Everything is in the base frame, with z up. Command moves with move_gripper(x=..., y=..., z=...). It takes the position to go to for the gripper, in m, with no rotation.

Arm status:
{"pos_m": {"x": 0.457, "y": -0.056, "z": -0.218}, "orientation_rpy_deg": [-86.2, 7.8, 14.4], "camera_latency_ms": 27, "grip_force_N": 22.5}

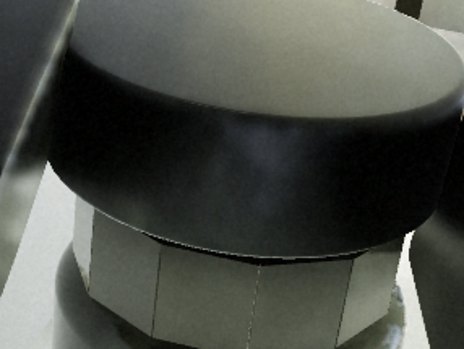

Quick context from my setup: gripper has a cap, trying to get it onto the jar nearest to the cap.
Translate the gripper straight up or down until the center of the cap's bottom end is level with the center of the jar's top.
move_gripper(x=0.457, y=-0.056, z=-0.222)
